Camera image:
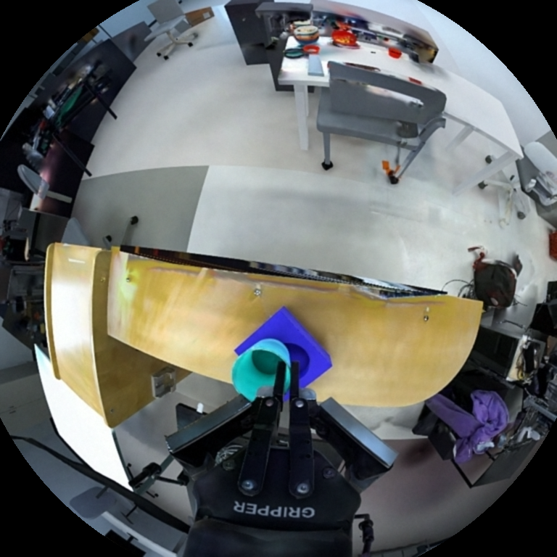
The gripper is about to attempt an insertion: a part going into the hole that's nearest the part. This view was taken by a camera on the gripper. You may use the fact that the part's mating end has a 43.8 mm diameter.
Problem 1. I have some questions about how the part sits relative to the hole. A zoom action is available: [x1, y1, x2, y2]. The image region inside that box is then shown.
[210, 300, 340, 430]
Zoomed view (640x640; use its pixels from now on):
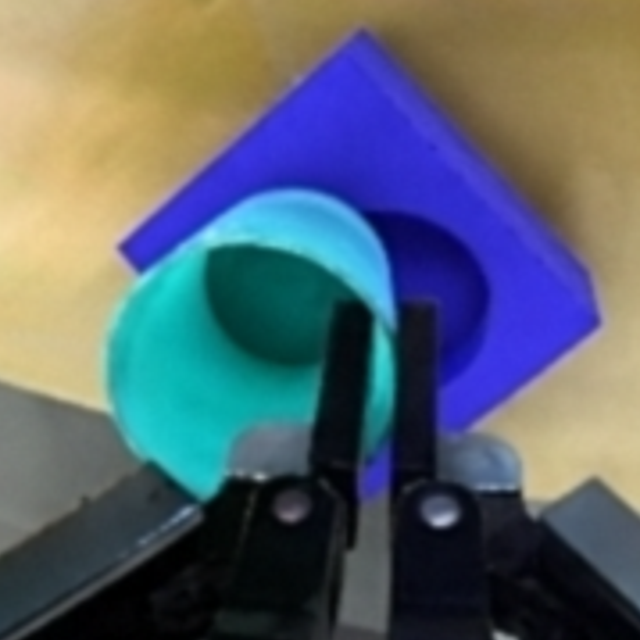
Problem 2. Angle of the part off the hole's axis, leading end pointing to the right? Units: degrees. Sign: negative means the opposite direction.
0
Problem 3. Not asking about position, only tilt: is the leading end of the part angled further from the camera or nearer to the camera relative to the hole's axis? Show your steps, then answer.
If it were straight, the part would be seen about 23° from end-on
It's seen about 16° from end-on
Its rear end leans 23 - 16 = 7° nearer to the camera, so its leading end points further from the camera
Final answer: Further
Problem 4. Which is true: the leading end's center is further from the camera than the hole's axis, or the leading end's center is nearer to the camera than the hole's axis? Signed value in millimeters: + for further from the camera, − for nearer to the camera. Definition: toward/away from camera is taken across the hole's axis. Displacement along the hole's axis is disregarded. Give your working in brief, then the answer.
Leading end at (294,279), hole at (385,309)
Gap along the axis ≈ 3.6 mm
Pushed straight in, it lands at (297,274)
Its miss has a component of 1.1 px nearer to the camera
Scale that way ≈ 4.09 px/mm
Offset = 1.1 / 4.09 = 0.3 mm
Final answer: -0.3
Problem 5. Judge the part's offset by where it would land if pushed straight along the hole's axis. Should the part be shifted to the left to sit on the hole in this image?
No
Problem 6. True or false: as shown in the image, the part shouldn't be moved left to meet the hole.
True
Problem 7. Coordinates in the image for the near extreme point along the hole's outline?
(423,217)
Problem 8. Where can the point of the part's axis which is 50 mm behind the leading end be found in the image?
(255,347)
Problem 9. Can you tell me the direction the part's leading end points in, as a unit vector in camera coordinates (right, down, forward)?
[0.10, 0.12, 0.99]
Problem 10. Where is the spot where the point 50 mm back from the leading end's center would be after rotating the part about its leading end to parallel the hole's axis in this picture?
(242,375)
